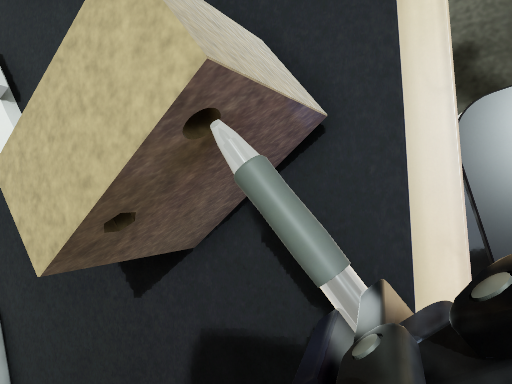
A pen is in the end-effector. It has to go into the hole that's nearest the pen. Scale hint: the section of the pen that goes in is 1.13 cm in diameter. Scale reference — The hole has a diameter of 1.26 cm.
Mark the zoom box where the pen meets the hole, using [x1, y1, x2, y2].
[160, 80, 300, 220]
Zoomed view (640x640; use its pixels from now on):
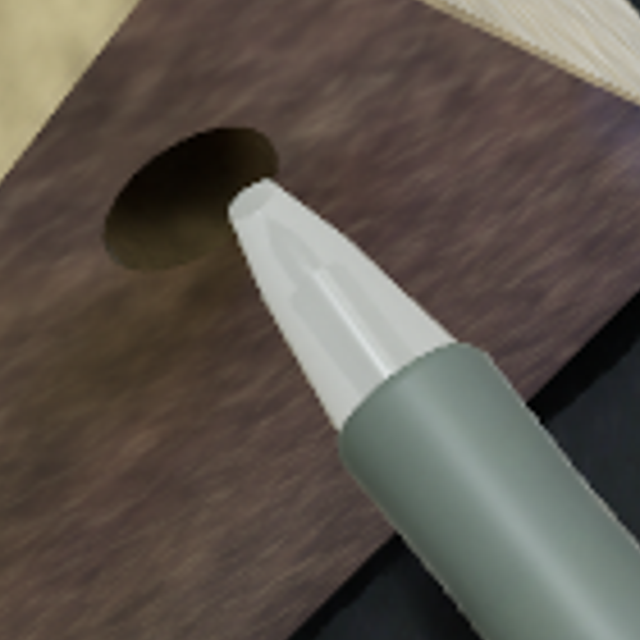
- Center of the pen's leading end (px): (251, 200)
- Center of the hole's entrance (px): (192, 201)
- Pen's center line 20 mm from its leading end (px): (431, 433)
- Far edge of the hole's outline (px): (223, 243)
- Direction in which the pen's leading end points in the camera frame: [-0.59, -0.77, 0.24]
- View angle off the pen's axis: 64°
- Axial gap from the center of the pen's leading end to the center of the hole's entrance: 0.5 mm
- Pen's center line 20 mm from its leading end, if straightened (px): (418, 430)
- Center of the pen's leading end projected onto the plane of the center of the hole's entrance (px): (248, 194)

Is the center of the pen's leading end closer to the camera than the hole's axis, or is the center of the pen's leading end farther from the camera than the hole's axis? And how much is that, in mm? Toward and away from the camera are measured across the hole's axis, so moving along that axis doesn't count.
3.2 mm farther

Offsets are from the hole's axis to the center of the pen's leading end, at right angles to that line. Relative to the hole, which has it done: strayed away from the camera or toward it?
away

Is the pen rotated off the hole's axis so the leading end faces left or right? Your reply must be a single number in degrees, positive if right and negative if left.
-2

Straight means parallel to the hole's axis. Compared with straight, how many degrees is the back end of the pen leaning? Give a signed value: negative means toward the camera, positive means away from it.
+6°

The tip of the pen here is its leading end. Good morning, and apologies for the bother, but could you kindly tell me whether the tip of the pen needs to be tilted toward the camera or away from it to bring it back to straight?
Away
